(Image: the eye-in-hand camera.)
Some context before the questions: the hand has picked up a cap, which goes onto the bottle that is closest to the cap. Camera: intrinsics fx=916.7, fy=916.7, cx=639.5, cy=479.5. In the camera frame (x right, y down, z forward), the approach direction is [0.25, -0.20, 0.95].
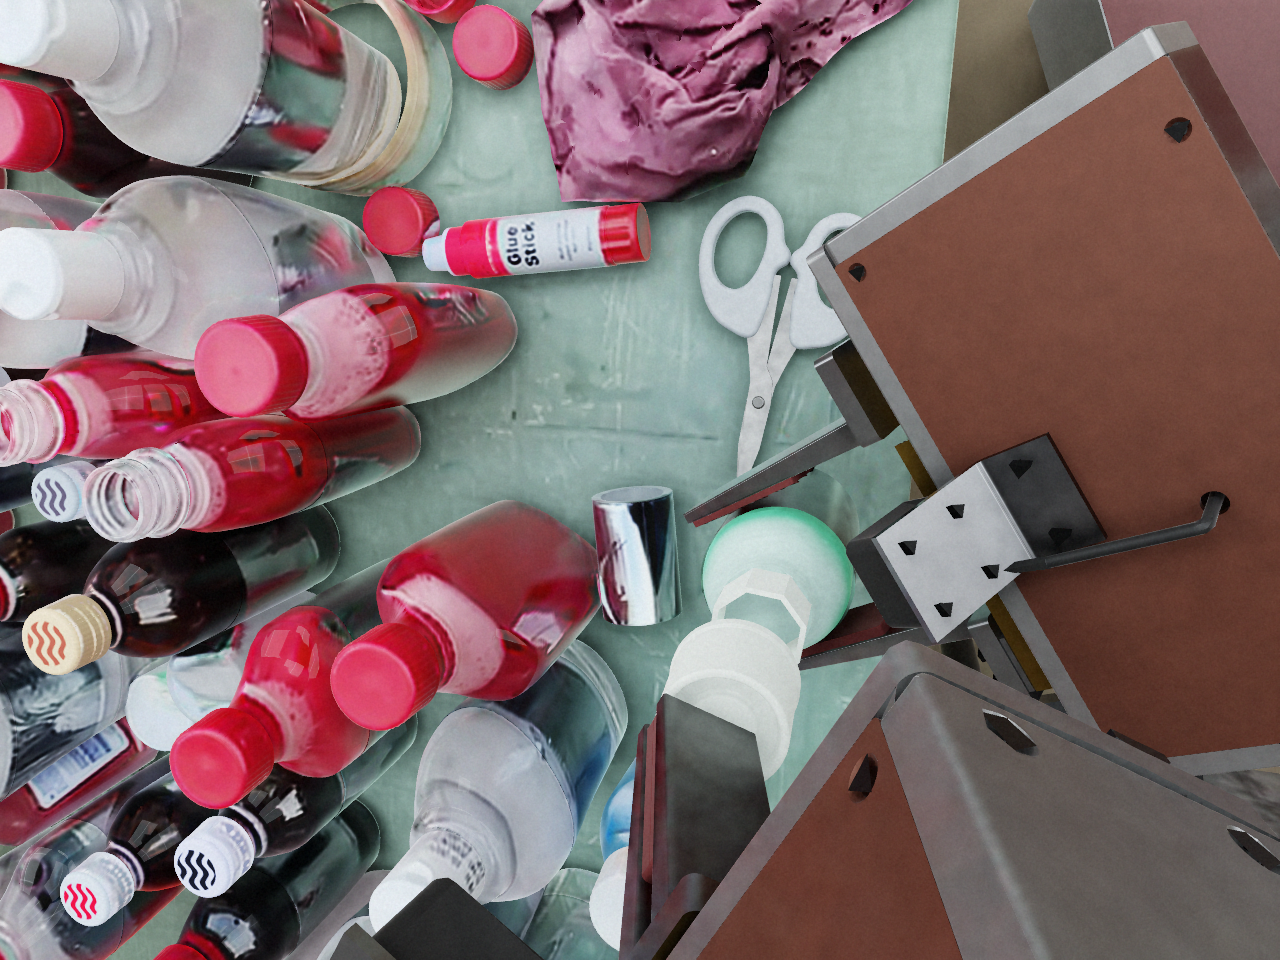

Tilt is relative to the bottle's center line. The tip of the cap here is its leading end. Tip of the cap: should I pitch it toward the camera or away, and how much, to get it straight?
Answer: Away, 3°

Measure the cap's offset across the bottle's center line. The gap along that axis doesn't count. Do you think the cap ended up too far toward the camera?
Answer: No

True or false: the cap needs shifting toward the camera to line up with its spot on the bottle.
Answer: True

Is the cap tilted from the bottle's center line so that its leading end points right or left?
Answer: left

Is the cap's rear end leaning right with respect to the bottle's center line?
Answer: yes
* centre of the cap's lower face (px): [735, 676]
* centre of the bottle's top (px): [756, 634]
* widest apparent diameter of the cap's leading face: 131 px
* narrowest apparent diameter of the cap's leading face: 115 px
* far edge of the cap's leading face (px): [716, 729]
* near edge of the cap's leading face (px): [756, 620]
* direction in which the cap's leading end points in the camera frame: [0.22, -0.26, 0.94]
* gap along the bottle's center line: 17 mm
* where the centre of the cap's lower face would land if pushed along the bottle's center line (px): [745, 649]
